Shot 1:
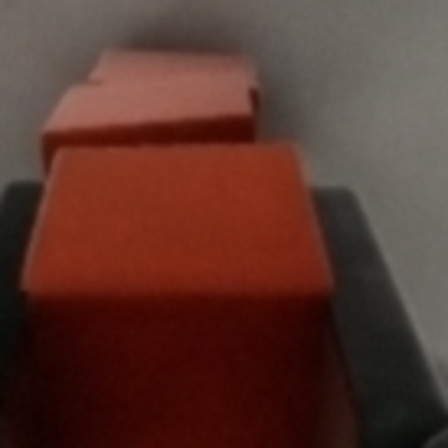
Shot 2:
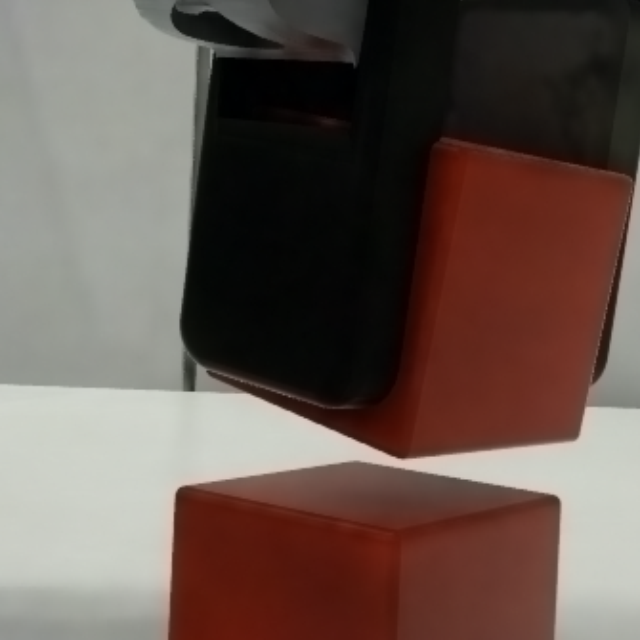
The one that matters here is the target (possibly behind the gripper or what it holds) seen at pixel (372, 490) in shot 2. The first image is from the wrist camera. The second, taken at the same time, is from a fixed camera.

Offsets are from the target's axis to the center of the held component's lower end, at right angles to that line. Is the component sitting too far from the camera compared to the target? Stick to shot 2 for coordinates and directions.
Yes
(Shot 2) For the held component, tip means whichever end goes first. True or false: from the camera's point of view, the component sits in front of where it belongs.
False
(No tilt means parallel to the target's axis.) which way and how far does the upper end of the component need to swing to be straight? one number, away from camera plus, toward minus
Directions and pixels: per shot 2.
+6°
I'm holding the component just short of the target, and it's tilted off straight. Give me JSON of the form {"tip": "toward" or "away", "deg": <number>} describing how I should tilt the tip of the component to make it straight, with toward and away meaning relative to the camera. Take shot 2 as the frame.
{"tip": "toward", "deg": 6}
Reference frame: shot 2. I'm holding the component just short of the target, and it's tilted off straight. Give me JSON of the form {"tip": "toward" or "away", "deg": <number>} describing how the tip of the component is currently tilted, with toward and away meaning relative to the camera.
{"tip": "away", "deg": 6}
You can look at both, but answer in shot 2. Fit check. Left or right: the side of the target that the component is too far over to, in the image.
Right
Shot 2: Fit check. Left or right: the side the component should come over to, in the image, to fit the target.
Left
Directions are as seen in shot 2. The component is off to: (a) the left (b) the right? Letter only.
b
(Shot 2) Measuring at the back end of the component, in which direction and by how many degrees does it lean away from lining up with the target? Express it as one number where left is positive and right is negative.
-8°
